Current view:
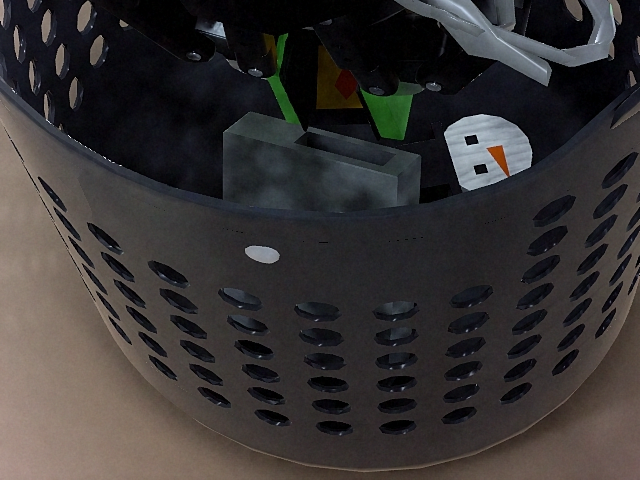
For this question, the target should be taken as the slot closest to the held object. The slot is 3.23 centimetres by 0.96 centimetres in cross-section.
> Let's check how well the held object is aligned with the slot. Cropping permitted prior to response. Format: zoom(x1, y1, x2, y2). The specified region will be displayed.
zoom(250, 40, 440, 230)
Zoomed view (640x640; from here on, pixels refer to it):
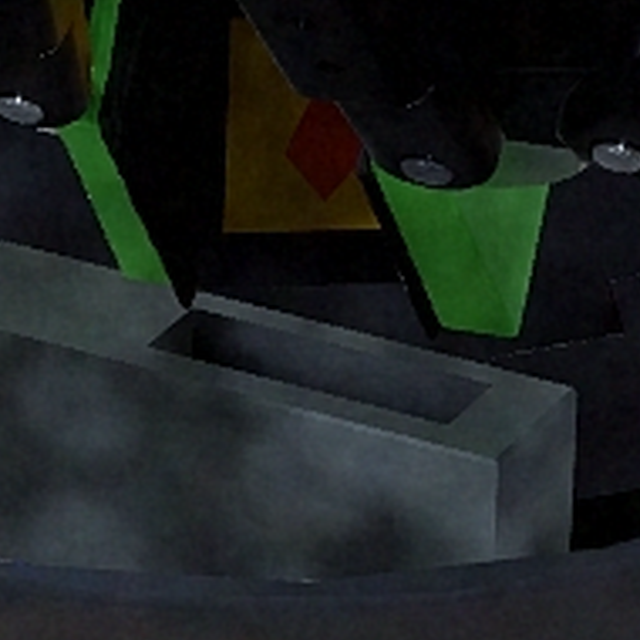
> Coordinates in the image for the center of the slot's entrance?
(318, 365)
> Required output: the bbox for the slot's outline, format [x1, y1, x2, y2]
[145, 307, 492, 425]
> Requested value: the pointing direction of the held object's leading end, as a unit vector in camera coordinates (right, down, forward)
[-0.03, 0.87, 0.48]
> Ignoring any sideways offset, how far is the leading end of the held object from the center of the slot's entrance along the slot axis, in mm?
10.3 mm
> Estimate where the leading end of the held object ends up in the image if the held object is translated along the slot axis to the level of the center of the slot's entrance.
(312, 365)
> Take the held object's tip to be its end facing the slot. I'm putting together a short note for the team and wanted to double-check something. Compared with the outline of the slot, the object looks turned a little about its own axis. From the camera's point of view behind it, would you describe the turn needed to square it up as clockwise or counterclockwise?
Clockwise
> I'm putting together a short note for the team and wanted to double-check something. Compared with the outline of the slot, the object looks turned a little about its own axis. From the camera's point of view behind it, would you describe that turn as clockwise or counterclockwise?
Counterclockwise
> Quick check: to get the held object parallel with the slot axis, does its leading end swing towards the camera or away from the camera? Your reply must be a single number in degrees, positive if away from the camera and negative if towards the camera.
0
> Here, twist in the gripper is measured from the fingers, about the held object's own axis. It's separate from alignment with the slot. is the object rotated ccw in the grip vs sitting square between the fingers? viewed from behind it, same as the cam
yes
